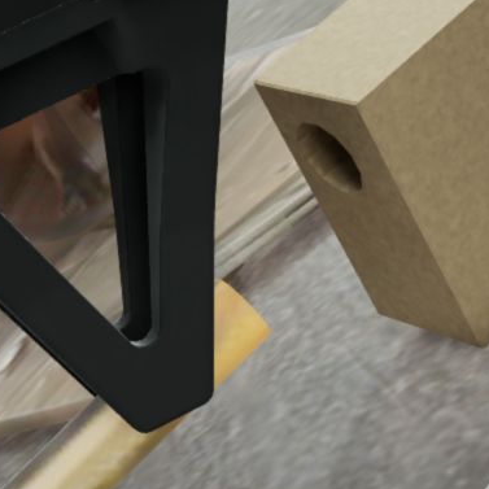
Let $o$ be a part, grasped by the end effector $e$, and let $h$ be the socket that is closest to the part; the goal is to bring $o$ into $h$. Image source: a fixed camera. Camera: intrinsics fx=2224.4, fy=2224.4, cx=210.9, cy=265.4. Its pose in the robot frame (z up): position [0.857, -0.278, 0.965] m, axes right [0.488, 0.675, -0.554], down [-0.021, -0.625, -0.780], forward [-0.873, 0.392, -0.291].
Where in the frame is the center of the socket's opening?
(328, 158)
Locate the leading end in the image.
(243, 305)
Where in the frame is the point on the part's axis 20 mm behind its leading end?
(162, 385)
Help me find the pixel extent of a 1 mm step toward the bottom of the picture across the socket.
5.5
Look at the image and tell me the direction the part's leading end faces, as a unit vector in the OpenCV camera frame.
[0.71, -0.69, 0.14]
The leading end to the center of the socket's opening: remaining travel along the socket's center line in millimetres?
32.3 mm
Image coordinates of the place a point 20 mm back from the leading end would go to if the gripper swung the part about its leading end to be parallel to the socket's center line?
(162, 379)
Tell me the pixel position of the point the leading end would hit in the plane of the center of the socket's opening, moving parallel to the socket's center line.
(368, 192)
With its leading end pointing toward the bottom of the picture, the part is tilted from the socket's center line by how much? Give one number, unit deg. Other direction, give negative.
-3
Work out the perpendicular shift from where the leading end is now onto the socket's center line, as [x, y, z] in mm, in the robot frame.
[-5.9, 0.4, 8.0]
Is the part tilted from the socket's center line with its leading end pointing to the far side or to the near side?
near side
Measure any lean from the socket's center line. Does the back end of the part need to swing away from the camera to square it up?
No
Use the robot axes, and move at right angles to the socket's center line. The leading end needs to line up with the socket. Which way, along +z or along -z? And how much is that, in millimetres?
8.0 mm +z
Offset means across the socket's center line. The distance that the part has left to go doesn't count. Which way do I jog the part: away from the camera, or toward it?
away
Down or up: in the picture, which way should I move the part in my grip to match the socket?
up
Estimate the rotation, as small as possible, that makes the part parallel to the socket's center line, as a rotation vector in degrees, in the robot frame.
[-6, 0, 11]
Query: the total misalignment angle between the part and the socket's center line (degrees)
12
